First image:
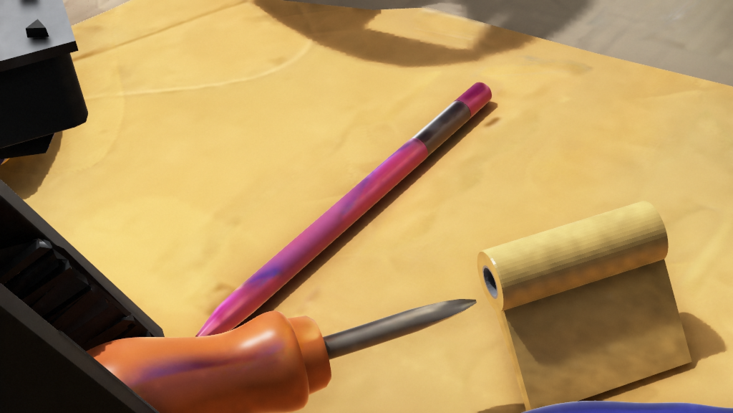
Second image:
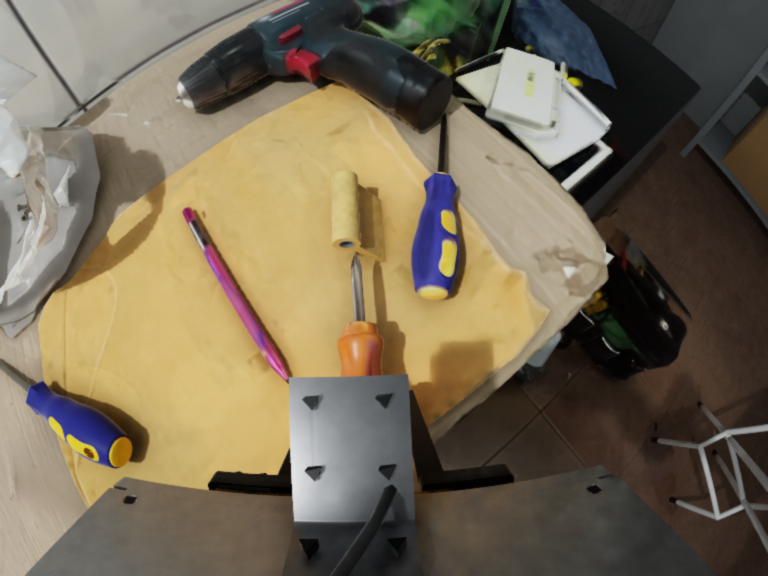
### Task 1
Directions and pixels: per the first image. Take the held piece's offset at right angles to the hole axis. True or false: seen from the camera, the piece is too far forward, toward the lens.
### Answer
True
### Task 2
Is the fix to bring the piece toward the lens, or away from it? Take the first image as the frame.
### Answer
Away from the lens, 3.2 mm.
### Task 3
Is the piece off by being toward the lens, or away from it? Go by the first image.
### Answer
Toward the lens, 3.2 mm.
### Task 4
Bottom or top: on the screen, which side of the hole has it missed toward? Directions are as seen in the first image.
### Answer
bottom
